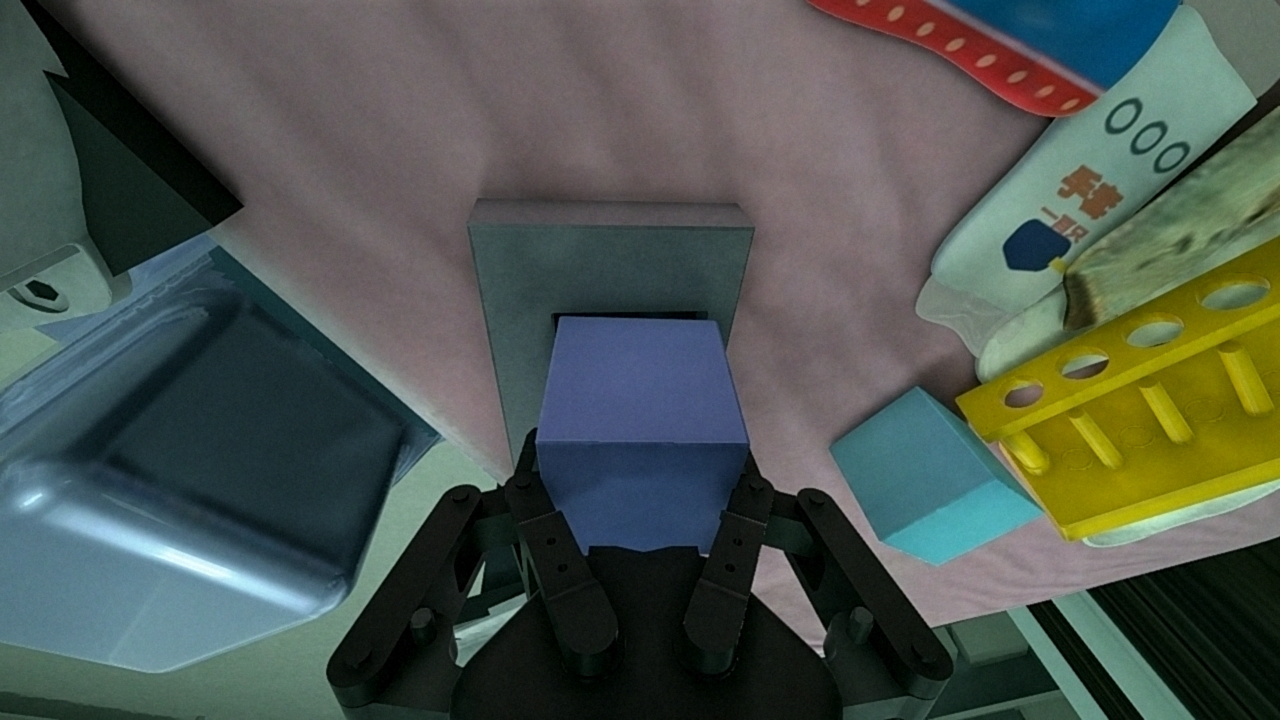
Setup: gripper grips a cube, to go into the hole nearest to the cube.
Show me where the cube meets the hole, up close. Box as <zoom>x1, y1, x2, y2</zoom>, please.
<zoom>500, 180, 840, 520</zoom>
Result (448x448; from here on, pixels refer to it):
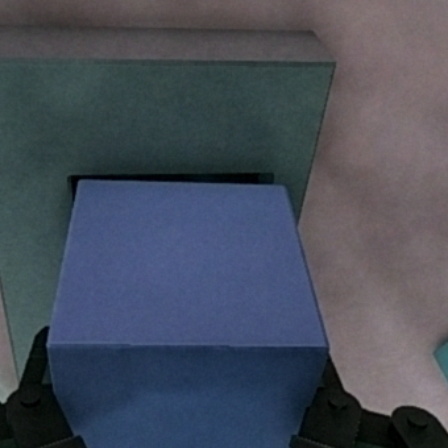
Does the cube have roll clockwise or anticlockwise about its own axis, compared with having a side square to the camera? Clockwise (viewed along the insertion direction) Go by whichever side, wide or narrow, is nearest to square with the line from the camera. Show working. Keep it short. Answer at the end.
Across its leading end, its midline runs from [84, 260] to [270, 264]
Square to the camera, that would run from [85, 265] to [271, 260]
So it's rolled about 4° clockwise
So: Clockwise
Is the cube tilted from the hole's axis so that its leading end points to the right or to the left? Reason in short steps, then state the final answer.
Leading end at [178, 262]
50 mm back along its center line: [181, 378]
If it were straight, that would be at [196, 377]
The difference has a component of 15.0 px to the left
At about 3.4 px/mm, that's 15.0 / 3.4 = 4.4 mm
Its back end leans asin(4.4 / 50) = 5° that way, so its leading end points to the right
So: Right
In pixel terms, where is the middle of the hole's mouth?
[168, 257]
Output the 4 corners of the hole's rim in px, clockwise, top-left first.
[66, 175], [275, 172], [246, 320], [78, 328]
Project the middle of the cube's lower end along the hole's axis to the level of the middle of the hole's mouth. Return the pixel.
[177, 256]
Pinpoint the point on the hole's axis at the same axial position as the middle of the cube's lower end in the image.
[169, 263]
